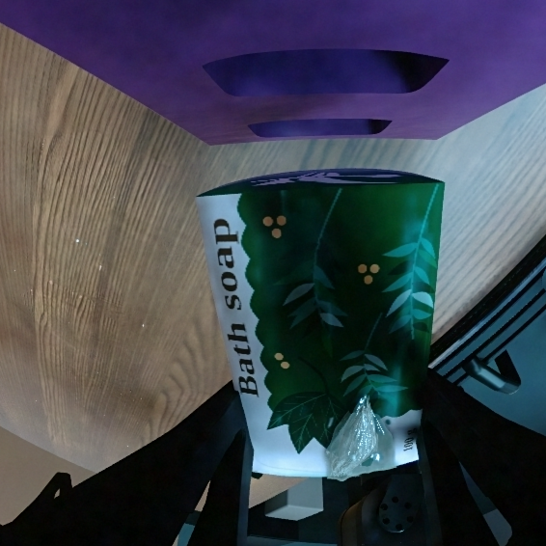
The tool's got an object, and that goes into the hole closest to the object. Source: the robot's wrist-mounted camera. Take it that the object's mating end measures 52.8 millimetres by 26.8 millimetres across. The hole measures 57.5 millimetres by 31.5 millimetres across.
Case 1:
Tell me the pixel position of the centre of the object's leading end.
(316, 169)
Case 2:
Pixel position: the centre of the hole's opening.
(324, 74)
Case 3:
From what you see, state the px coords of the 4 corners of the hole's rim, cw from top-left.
(196, 59), (454, 55), (416, 95), (227, 99)
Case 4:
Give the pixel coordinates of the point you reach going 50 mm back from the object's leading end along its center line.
(328, 358)
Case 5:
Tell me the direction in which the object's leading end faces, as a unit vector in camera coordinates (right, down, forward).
[-0.07, -0.95, -0.30]
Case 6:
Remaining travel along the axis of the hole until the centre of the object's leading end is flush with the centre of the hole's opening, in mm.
25.8 mm
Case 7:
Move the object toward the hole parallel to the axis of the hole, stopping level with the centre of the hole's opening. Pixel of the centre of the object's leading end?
(312, 65)
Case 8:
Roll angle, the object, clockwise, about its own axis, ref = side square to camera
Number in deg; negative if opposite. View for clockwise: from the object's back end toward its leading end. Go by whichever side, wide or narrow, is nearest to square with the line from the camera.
0
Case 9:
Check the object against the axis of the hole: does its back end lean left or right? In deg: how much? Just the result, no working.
right, 2 degrees
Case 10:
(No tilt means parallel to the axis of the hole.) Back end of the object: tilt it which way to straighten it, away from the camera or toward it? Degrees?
Toward the camera, 10°
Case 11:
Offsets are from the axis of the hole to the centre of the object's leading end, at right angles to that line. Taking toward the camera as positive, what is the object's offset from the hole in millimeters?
6.3 mm
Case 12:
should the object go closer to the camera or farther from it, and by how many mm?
farther from the camera, 6.3 mm
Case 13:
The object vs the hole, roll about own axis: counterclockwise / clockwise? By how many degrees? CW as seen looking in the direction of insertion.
counterclockwise, 1 degree
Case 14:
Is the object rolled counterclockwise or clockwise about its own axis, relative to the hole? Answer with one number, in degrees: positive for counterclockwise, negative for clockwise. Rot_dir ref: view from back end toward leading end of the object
1
